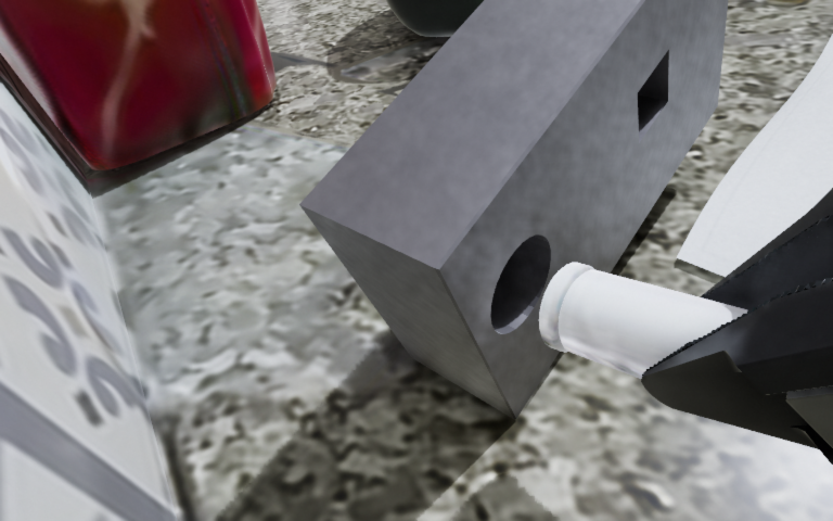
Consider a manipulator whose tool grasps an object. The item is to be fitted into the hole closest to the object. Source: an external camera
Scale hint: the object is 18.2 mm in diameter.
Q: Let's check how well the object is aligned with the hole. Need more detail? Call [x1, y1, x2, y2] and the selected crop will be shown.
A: [440, 130, 750, 440]
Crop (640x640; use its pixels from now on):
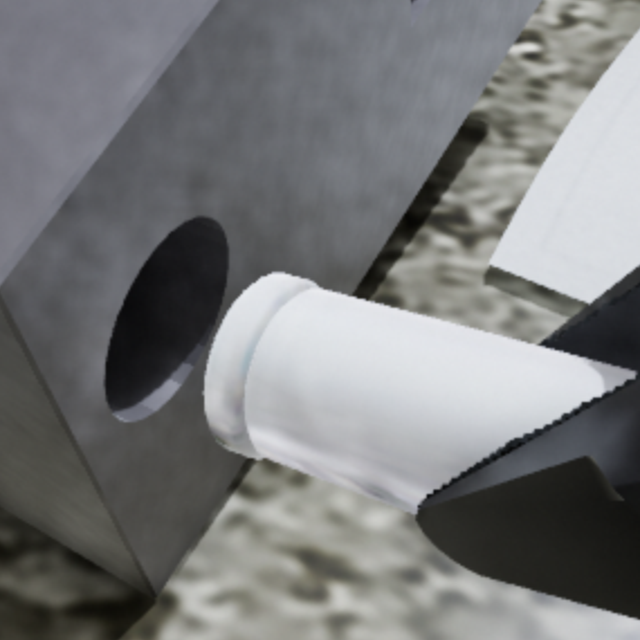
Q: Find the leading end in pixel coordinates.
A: [253, 360]
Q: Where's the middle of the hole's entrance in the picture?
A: [169, 320]
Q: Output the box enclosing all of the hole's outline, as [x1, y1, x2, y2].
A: [104, 216, 228, 421]
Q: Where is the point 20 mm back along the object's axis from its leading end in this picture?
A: [449, 423]
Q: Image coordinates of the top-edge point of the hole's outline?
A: [215, 219]
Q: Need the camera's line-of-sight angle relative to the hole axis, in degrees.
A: 66 degrees
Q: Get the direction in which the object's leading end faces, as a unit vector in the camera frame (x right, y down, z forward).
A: [-0.70, -0.23, 0.67]
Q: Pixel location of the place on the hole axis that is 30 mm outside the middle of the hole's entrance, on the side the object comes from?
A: [451, 445]
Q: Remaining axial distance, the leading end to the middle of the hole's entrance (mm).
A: 10 mm
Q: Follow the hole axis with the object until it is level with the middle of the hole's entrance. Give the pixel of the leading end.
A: [169, 323]
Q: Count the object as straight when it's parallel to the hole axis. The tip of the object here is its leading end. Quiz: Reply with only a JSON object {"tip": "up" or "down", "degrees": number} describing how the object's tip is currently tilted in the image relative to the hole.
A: {"tip": "down", "degrees": 6}
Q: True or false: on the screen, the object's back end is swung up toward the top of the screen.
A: True
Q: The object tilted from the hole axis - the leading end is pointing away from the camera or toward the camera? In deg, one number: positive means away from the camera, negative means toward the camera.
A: +8
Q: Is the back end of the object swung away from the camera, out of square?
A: No
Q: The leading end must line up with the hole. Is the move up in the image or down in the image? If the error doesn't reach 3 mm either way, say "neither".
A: neither
